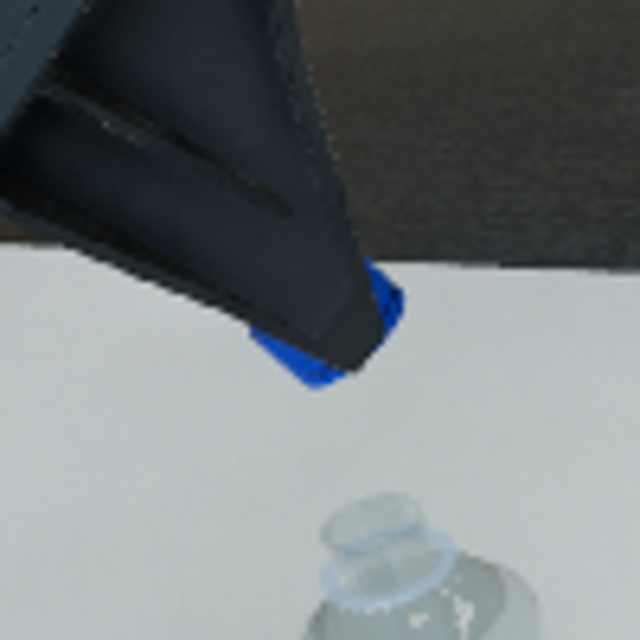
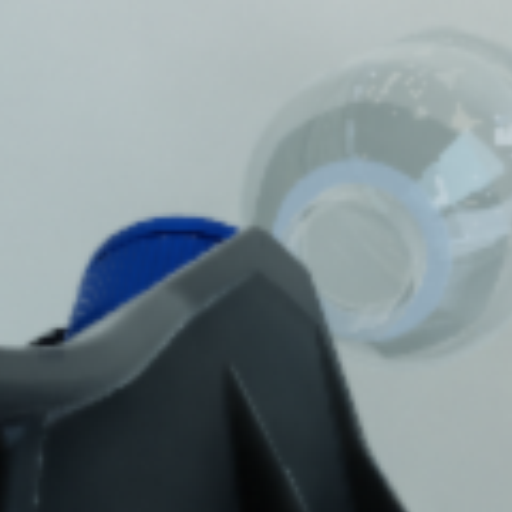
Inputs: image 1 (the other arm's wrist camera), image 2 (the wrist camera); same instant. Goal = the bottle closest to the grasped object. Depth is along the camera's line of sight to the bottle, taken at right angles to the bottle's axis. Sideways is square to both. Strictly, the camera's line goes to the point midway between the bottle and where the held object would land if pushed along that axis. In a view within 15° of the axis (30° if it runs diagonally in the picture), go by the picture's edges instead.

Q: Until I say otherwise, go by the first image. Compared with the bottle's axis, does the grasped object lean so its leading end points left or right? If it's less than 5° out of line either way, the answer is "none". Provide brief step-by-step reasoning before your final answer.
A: Leading end at (354, 338)
10 mm back along its center line: (318, 305)
If it were straight, that would be at (337, 296)
The difference has a component of 21.8 px left
At about 4.9 px/mm, that's 21.8 / 4.9 = 4.4 mm
Its rear end leans asin(4.4 / 10) = 26° that way, so its leading end points right
=> Right

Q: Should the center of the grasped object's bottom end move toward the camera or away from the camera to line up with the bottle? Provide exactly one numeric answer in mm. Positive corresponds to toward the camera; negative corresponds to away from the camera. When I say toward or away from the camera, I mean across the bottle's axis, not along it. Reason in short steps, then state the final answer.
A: The first image: leading end at (354, 338), bottle at (371, 522)
The second image: leading end at (191, 304), bottle at (343, 271)
Let g be the gap along the axis, d the offset away from the first image's camera, and s the offset to the right in the first image
s ≈ 11.5 mm
In the first image it looks 39.2 mm out along the axis: 0.86 g + 0.52 d - 0.01 s = 39.2
In the second image it looks 16.3 mm out along the axis: 0.36 g + 0.85 d - 0.37 s = 16.3
Solving: g = 41.8 mm, d = 6.5 mm
=> 6.5
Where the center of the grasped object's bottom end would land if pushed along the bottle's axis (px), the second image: (279, 224)
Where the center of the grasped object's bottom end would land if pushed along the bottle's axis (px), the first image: (415, 494)

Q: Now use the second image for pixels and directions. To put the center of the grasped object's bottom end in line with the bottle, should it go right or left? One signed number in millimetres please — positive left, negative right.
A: -11.1

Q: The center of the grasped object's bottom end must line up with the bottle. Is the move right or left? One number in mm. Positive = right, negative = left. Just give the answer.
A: 11.1
